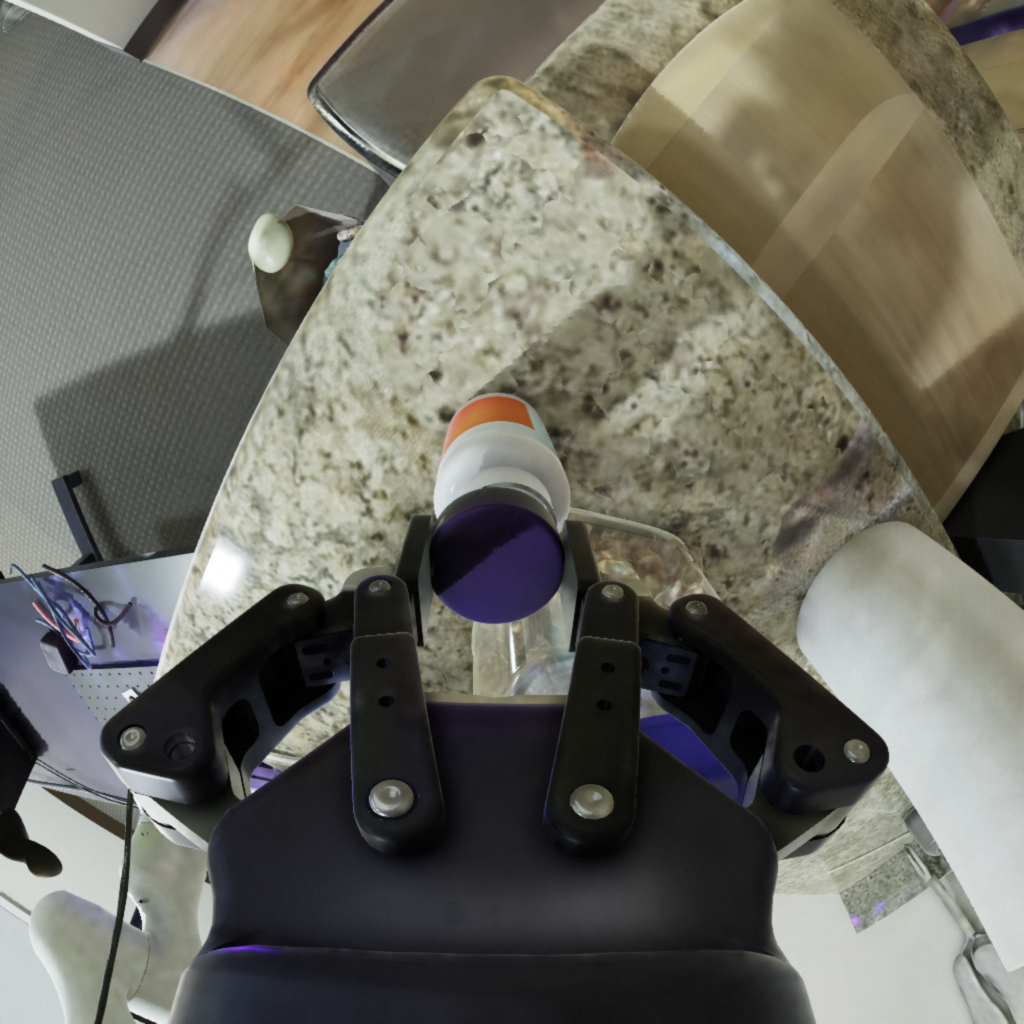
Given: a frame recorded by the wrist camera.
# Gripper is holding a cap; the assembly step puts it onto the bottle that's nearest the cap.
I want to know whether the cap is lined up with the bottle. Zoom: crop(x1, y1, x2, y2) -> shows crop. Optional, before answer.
crop(380, 410, 600, 630)
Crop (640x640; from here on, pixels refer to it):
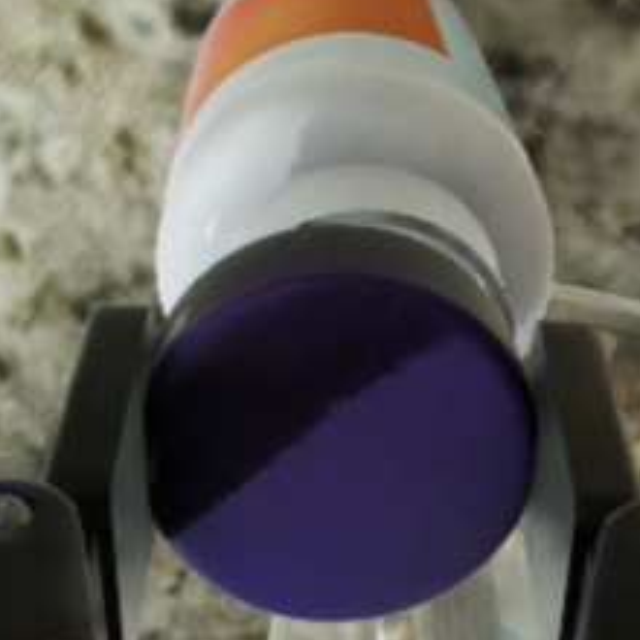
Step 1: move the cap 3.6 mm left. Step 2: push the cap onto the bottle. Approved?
Not yet. That move goes the wrong way. Shift the cap 3.6 mm right. Then slide it straight on.
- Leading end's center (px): (334, 396)
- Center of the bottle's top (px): (364, 352)
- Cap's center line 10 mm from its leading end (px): (337, 443)
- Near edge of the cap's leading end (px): (321, 222)
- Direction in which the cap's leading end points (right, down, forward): [-0.07, -0.42, 0.91]
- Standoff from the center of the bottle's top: 9.3 mm
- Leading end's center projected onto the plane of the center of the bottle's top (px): (332, 356)
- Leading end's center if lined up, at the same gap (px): (368, 391)
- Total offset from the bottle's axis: 3.7 mm
